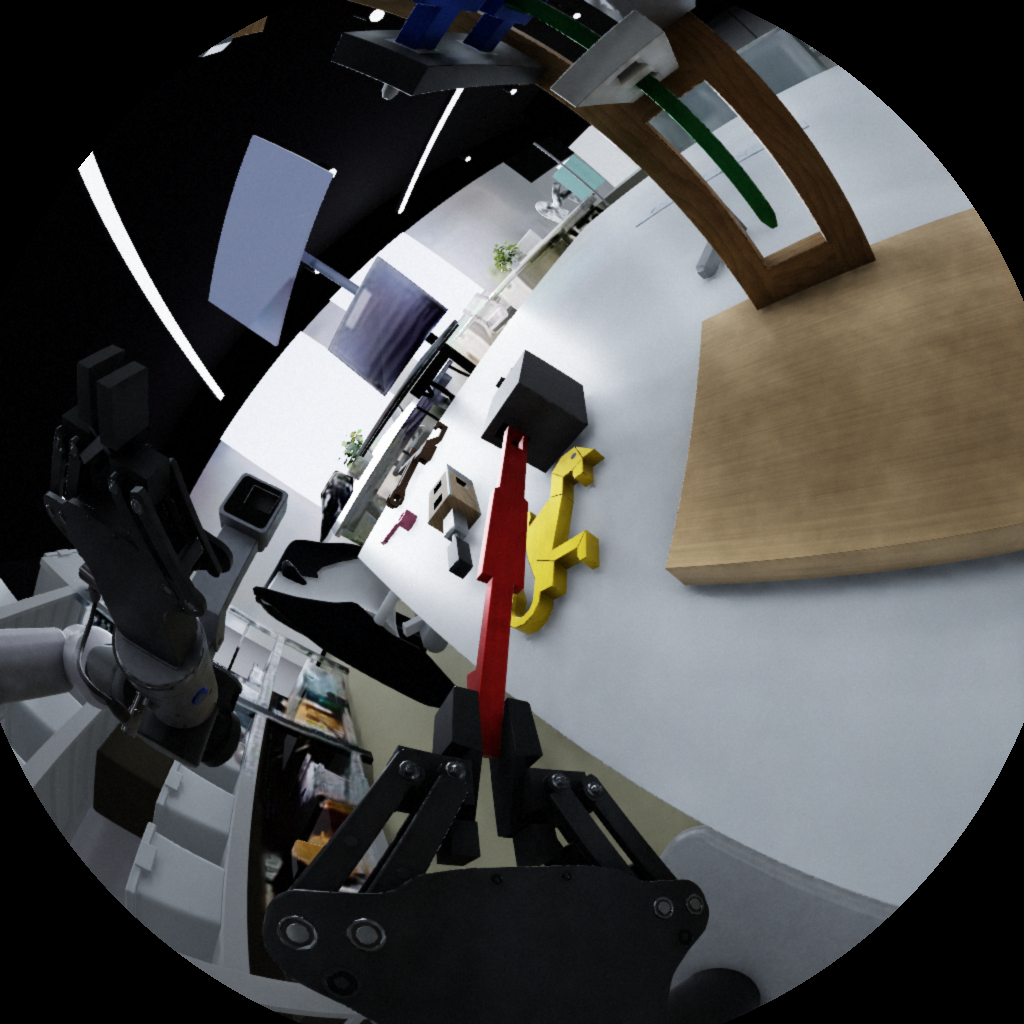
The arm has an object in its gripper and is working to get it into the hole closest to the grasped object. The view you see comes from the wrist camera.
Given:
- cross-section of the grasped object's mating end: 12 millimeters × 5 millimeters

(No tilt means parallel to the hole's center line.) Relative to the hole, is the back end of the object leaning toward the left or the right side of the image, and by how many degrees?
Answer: Toward the right side, 2 degrees
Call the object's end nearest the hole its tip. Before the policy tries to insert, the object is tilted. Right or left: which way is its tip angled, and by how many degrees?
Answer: Left, 2 degrees
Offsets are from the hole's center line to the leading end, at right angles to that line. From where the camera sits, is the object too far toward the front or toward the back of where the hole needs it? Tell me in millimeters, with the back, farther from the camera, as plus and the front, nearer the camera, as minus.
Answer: -6 mm
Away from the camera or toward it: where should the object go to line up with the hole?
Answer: Away from it
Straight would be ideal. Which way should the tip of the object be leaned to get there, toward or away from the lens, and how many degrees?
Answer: Toward the lens, 2°
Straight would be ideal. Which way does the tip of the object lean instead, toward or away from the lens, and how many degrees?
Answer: Away from the lens, 2°
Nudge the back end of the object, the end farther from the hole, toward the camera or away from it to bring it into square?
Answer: Away from it
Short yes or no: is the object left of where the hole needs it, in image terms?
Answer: No
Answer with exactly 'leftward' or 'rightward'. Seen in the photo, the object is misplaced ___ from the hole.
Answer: rightward
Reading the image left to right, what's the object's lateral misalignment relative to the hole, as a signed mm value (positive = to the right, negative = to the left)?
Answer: +2 mm
